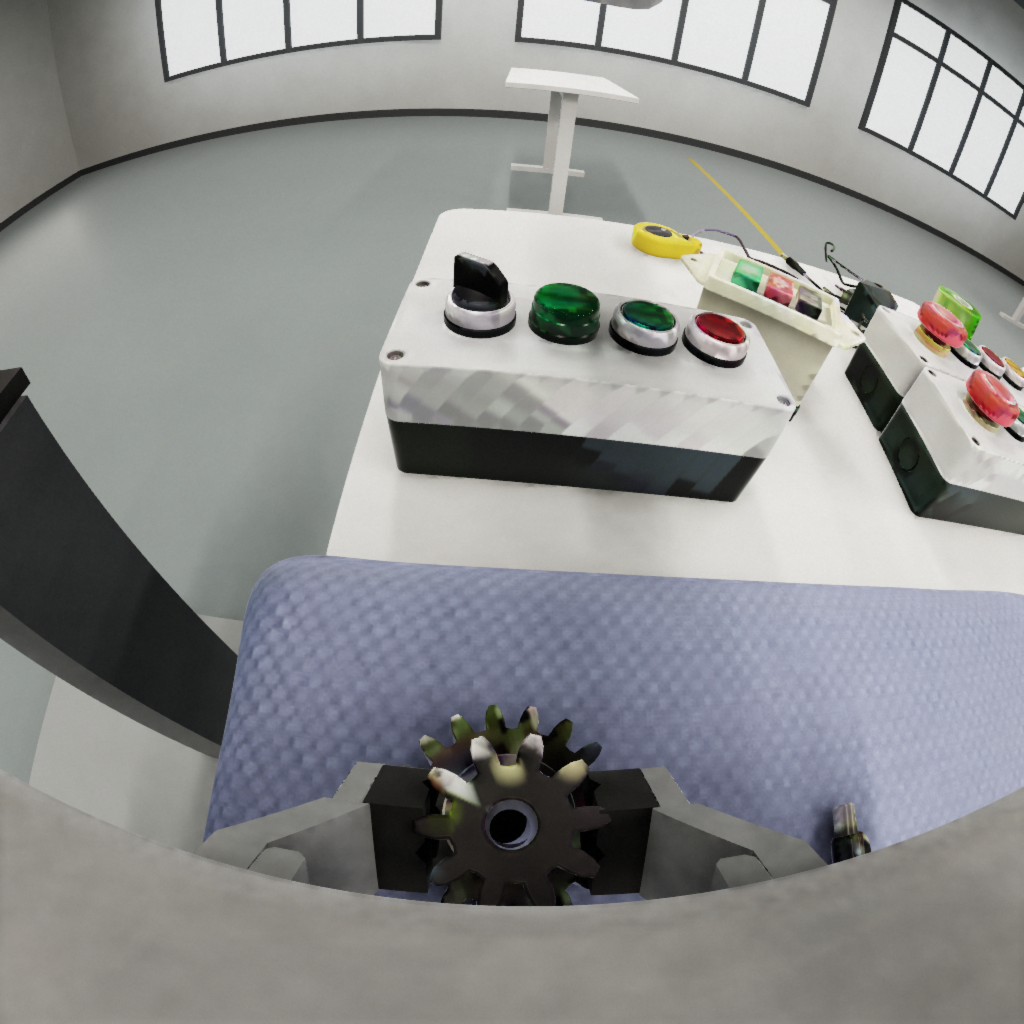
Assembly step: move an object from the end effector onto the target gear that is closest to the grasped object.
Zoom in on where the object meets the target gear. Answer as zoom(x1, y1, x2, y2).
zoom(320, 650, 630, 960)
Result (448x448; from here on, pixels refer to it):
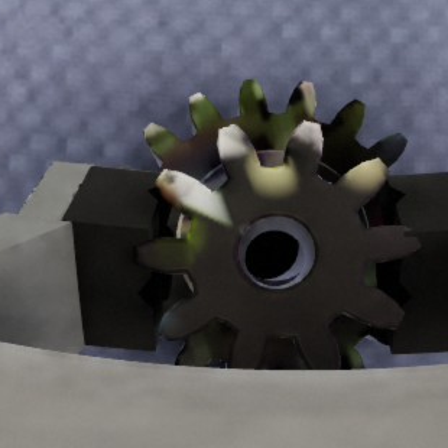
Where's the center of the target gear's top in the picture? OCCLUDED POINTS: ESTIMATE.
x=274, y=240
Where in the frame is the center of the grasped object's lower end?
x=274, y=258
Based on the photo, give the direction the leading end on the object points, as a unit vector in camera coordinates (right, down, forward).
[-0.01, 0.60, 0.80]
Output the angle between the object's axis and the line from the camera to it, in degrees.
2
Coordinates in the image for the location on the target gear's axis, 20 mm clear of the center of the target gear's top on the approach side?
x=287, y=232
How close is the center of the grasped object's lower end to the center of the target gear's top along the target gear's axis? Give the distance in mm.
Can't tell exactly when looking along the axis: about 1 to 13 mm. A side view would help.
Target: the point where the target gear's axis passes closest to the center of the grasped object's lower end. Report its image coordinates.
x=276, y=239
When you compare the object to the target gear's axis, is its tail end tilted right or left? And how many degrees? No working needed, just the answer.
4 degrees left
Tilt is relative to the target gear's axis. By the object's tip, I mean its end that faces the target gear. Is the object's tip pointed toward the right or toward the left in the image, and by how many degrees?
Toward the right, 4°
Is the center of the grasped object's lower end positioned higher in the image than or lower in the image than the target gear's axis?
Lower
